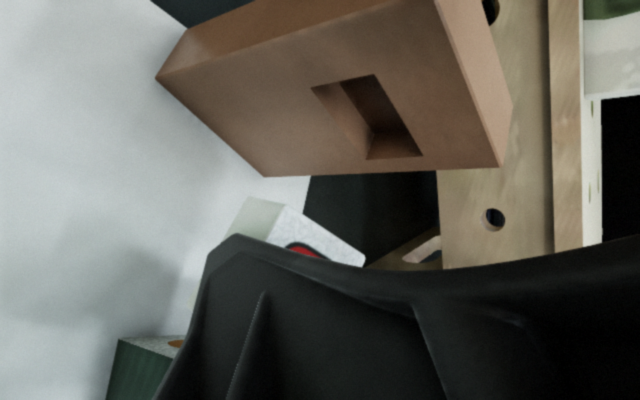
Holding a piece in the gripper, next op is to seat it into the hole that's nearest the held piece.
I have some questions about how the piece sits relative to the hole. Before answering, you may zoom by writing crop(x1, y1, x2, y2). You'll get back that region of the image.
crop(230, 0, 560, 330)
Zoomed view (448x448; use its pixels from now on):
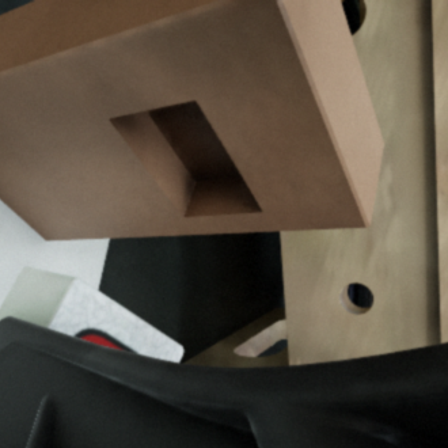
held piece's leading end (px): [106, 306]
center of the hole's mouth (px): [188, 167]
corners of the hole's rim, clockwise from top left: [107, 118], [196, 100], [263, 212], [183, 217]
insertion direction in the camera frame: [0.32, -0.86, 0.41]
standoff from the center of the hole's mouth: 35.8 mm
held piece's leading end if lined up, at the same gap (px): [142, 301]
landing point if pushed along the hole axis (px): [153, 181]
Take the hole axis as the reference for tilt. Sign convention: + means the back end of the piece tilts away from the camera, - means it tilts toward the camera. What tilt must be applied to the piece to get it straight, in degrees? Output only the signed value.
-12
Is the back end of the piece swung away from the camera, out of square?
Yes
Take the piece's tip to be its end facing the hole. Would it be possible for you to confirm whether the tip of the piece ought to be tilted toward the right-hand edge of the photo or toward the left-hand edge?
It ought to be tilted toward the left-hand edge.
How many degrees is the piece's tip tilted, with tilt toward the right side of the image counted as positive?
7°
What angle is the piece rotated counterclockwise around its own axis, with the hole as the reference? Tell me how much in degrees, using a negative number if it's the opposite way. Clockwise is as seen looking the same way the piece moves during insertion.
9
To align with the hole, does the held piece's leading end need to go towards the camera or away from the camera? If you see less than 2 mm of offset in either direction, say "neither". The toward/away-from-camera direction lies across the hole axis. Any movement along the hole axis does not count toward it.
towards
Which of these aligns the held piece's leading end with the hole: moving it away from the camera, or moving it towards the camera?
towards
